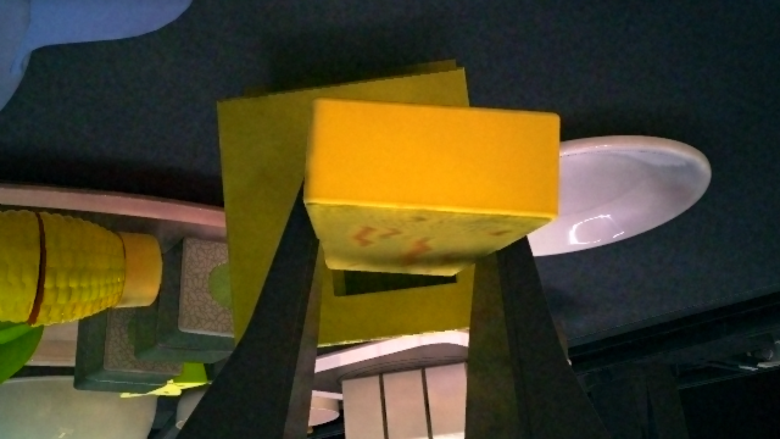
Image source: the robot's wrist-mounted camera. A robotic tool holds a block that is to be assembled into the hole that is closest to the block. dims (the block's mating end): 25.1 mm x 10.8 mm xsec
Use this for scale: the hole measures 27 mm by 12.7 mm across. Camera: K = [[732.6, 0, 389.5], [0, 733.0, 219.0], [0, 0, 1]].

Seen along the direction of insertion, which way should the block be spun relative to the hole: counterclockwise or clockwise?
It should be spun counterclockwise.

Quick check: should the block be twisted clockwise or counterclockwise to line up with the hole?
counterclockwise

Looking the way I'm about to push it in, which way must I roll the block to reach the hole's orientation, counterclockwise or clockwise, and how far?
Counterclockwise, 10°.

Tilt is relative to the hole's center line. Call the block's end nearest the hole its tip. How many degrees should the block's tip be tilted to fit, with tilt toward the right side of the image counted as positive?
7°

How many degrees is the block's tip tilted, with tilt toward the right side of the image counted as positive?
-7°

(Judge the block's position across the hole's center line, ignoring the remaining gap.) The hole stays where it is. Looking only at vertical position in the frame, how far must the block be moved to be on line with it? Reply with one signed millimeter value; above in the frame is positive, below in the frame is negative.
-2 mm

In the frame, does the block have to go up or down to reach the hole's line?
It has to go down in the frame.
